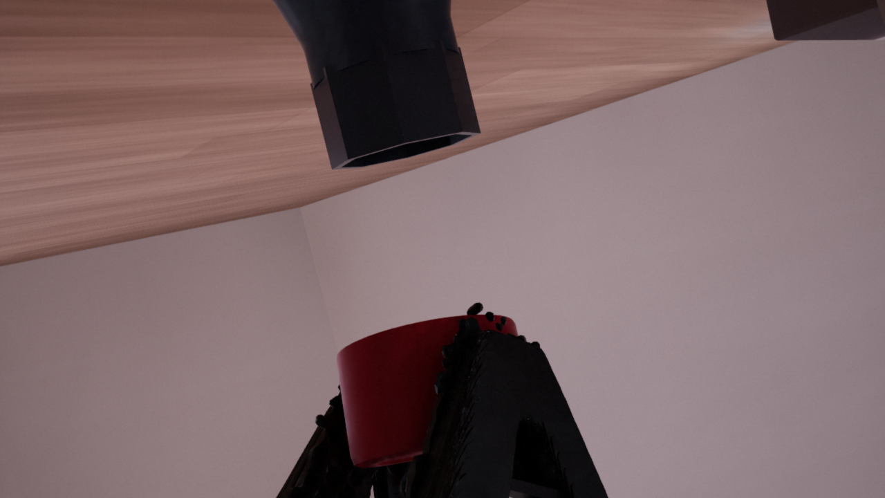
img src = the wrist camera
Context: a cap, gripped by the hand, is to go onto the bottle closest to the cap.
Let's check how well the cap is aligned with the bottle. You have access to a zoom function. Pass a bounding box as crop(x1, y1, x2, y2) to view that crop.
crop(130, 38, 590, 498)
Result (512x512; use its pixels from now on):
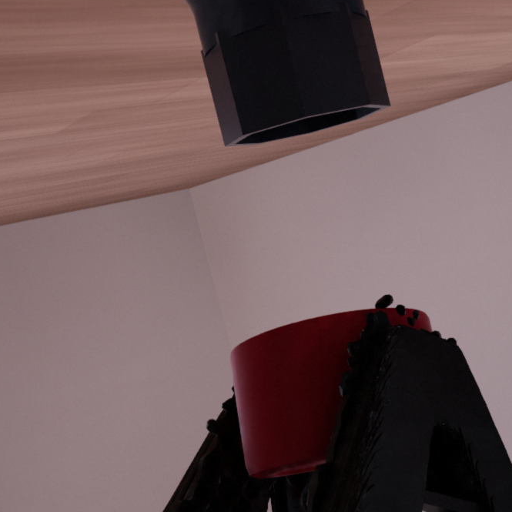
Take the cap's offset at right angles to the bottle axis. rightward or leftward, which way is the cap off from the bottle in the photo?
leftward
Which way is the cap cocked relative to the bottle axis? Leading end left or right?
right
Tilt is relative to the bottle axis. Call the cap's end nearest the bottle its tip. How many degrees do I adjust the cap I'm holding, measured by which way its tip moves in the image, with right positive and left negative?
-3°
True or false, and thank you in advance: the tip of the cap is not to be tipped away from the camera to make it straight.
True
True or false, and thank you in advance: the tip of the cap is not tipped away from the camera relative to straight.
False
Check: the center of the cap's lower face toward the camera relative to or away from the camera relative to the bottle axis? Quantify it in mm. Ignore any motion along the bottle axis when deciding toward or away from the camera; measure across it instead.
0.0 mm
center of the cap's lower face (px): (329, 336)
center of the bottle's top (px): (307, 126)
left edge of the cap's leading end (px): (230, 357)
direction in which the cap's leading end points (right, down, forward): [-0.19, -0.93, 0.32]
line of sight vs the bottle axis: 84 degrees
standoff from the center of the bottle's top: 33.1 mm
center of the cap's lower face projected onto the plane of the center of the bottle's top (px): (279, 133)
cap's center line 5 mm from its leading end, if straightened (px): (337, 367)
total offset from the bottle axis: 4.6 mm
